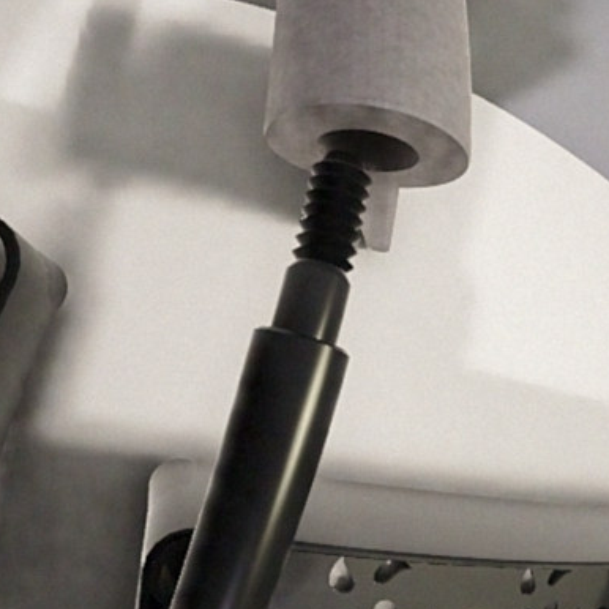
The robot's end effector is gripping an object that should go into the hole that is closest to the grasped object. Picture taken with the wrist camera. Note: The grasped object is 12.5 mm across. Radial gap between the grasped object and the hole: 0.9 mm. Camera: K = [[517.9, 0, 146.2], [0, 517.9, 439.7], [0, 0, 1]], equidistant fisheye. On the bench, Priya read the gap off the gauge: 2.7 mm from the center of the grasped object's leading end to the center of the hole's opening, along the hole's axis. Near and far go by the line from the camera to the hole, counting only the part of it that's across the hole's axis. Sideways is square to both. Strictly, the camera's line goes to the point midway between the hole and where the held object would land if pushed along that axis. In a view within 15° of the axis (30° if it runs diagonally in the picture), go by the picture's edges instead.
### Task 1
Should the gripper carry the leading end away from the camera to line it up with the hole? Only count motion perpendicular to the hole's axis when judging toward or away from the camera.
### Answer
yes
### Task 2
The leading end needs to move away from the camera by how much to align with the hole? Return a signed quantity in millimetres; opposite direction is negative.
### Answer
2.5
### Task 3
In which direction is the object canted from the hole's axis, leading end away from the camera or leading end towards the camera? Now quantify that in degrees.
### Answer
5° away
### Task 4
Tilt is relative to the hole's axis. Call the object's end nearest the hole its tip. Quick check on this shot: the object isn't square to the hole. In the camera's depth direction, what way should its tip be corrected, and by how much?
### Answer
Toward the camera, 5°
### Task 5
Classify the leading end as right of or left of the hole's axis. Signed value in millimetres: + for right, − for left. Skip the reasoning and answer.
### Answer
-2.9
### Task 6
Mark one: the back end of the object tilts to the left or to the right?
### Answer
left
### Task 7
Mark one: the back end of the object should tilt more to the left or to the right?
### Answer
right
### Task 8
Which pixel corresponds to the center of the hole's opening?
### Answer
[367, 152]
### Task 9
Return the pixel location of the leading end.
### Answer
[344, 159]
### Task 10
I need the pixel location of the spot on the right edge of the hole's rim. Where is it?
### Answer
[419, 161]
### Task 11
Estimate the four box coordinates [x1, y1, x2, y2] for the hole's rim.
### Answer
[314, 129, 419, 171]
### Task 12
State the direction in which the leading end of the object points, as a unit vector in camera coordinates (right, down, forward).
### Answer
[0.26, -0.95, -0.16]
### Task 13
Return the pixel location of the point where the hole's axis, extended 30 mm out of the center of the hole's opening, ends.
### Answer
[340, 366]
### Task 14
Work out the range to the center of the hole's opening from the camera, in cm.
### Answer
7.5 cm
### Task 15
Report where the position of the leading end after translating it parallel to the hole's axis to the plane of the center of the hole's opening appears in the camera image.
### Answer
[346, 141]
